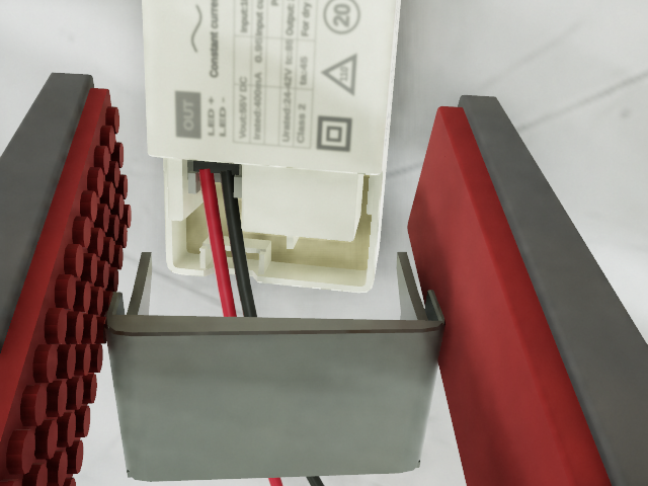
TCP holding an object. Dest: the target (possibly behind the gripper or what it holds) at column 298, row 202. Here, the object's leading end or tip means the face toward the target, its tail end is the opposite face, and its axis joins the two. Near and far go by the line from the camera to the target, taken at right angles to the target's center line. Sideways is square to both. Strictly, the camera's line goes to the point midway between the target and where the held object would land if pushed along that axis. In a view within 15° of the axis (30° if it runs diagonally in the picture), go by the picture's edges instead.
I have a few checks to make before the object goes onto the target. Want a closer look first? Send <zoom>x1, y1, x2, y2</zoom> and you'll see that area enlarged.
<zoom>50, 70, 430, 450</zoom>
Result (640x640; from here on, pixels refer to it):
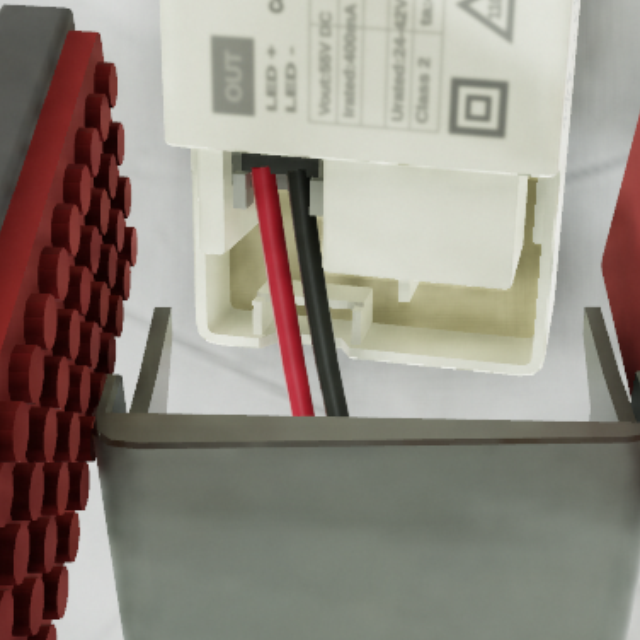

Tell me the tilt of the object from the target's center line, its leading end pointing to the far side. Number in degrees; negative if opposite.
-5.6

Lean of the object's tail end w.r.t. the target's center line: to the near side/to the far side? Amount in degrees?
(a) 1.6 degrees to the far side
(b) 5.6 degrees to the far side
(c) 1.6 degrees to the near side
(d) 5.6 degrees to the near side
b

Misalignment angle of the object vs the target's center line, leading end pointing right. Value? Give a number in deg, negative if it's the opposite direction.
-16.5

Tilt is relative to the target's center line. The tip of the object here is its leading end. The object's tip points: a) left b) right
a

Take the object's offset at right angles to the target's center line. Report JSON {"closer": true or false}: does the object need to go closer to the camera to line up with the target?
{"closer": true}

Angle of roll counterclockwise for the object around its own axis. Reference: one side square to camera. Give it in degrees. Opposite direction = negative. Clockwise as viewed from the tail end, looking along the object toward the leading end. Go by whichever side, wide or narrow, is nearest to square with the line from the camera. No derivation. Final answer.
-2.5

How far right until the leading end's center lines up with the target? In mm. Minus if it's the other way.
-5

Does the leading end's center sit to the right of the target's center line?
yes

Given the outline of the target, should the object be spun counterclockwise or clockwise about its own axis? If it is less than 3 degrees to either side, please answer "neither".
neither

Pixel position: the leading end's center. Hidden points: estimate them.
(379, 415)

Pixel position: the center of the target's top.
(419, 223)

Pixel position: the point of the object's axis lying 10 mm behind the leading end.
(382, 495)

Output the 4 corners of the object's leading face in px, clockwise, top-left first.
(154, 307), (600, 306), (572, 507), (176, 515)

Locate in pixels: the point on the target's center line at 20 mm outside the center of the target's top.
(379, 288)

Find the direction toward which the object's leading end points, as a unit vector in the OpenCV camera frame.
[-0.08, -0.53, 0.85]

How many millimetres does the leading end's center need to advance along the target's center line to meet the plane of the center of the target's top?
23 mm

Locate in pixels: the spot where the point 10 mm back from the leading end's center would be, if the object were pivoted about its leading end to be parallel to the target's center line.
(353, 472)

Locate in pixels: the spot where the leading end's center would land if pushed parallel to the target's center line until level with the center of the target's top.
(423, 318)
